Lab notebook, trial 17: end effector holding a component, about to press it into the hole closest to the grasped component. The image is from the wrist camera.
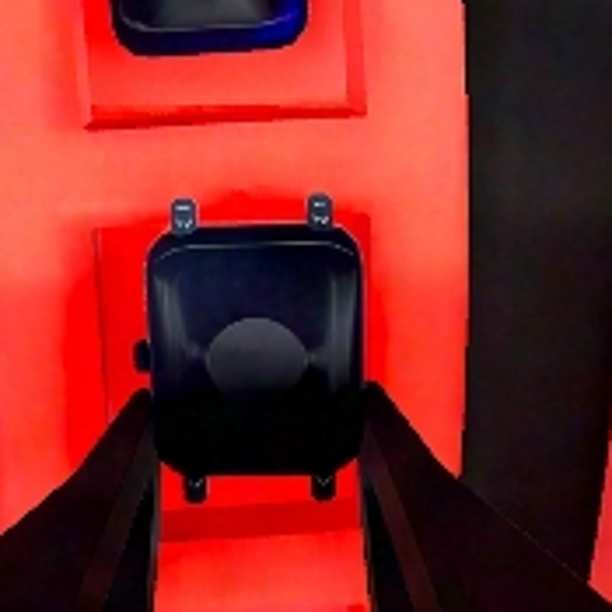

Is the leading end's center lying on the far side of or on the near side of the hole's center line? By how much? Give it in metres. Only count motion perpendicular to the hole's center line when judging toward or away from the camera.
0.0102 m to the near side

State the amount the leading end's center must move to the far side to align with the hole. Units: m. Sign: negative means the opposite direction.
0.0102

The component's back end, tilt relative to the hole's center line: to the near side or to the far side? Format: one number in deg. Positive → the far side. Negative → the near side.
-4

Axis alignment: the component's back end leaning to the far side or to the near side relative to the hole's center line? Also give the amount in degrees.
4° to the near side

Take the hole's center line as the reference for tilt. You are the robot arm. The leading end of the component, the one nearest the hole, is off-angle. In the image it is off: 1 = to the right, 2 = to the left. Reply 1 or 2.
1

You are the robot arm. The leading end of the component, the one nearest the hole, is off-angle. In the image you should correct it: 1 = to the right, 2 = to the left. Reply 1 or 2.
2
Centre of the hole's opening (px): [238, 386]
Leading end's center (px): [256, 345]
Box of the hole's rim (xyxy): [88, 210, 372, 545]
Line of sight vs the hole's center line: 20°
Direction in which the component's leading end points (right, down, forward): [0.10, -0.22, 0.97]
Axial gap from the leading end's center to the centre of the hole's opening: 0.0117 m
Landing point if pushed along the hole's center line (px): [249, 326]
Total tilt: 6°
